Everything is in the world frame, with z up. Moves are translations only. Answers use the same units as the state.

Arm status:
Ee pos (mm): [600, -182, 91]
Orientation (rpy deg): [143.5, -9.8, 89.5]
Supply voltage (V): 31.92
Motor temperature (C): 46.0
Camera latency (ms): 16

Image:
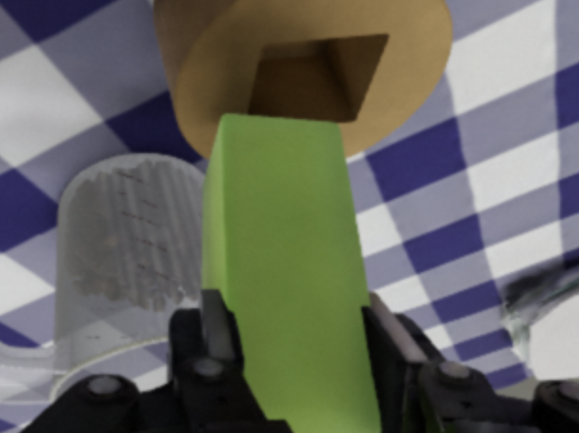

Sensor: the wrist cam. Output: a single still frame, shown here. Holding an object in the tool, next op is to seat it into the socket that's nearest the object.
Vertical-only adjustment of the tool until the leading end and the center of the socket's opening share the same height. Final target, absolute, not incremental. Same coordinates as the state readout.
[600, -182, 72]
